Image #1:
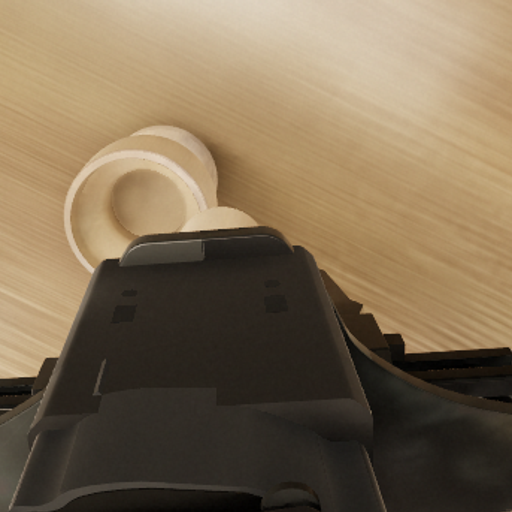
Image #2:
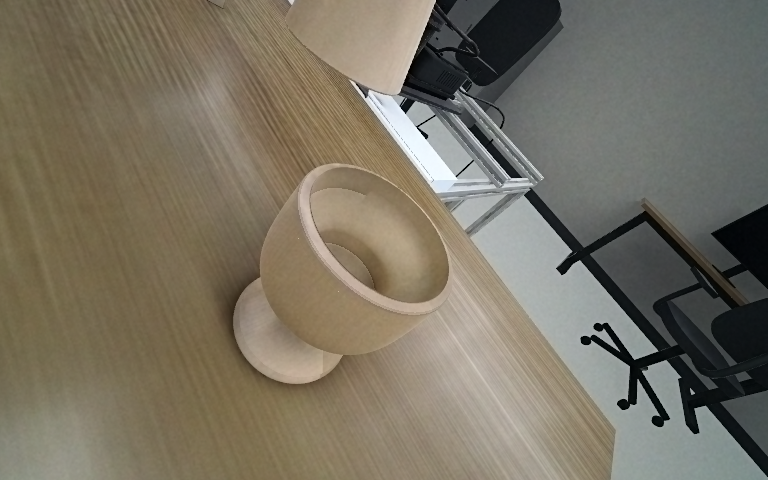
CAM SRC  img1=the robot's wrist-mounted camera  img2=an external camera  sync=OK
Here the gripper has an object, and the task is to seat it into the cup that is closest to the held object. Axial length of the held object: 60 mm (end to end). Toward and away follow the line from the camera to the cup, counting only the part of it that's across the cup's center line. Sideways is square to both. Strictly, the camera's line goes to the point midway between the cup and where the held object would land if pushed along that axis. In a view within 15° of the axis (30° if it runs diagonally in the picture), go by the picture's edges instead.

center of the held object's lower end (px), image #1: (221, 249)
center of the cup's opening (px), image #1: (135, 223)
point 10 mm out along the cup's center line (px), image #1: (129, 233)
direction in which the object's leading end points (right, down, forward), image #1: [0.05, -0.37, 0.93]
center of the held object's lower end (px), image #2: (346, 56)
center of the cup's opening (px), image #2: (385, 229)
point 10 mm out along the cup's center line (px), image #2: (409, 204)
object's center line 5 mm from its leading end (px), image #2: (358, 31)
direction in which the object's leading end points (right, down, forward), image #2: [-0.52, 0.64, 0.57]
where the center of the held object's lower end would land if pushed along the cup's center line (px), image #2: (293, 153)
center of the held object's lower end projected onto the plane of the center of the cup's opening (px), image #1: (228, 221)

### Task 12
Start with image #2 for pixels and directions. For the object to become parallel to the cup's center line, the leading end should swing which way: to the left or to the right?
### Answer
left

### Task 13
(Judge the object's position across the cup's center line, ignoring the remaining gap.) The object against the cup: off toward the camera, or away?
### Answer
away

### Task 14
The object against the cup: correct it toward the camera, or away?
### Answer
toward the camera
